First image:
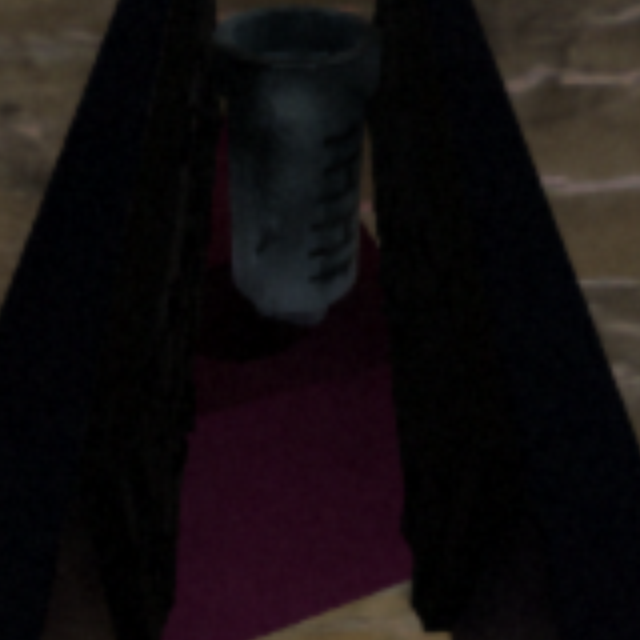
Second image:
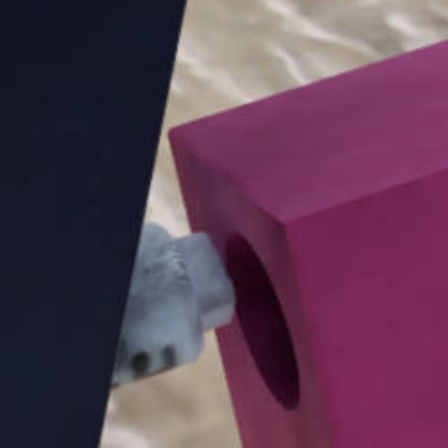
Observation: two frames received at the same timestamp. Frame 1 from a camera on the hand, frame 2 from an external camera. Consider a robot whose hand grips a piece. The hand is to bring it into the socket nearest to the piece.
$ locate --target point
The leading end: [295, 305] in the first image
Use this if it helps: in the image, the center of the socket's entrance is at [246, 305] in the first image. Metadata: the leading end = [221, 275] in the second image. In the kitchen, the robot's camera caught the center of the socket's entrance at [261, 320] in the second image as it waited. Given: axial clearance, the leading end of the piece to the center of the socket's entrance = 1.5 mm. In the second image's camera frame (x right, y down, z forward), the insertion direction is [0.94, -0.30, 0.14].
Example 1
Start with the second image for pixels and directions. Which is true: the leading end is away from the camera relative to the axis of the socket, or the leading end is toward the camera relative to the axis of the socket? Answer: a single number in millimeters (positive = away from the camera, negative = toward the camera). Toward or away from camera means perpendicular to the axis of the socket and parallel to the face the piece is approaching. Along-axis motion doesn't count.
3.1

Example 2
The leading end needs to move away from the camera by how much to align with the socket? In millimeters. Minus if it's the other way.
-3.1

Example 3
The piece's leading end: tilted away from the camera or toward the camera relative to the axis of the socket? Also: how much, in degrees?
0.6° toward

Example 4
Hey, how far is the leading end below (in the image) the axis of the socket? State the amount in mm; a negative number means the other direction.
-5.2

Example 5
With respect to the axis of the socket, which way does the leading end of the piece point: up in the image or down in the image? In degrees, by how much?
0.3° down

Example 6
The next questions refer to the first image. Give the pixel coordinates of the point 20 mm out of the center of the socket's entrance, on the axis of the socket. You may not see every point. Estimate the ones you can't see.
[241, 154]

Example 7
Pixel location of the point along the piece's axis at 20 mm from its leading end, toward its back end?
[295, 150]

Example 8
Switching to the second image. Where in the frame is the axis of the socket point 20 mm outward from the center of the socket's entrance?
[57, 388]

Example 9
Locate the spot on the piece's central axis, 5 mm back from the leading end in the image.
[171, 291]

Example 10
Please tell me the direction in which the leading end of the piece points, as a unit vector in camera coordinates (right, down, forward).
[0.95, -0.30, 0.13]

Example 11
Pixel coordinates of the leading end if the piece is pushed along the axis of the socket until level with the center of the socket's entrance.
[235, 270]

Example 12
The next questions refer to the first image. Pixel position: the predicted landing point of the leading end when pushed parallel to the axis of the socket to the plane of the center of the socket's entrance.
[295, 315]

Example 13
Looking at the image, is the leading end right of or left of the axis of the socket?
right
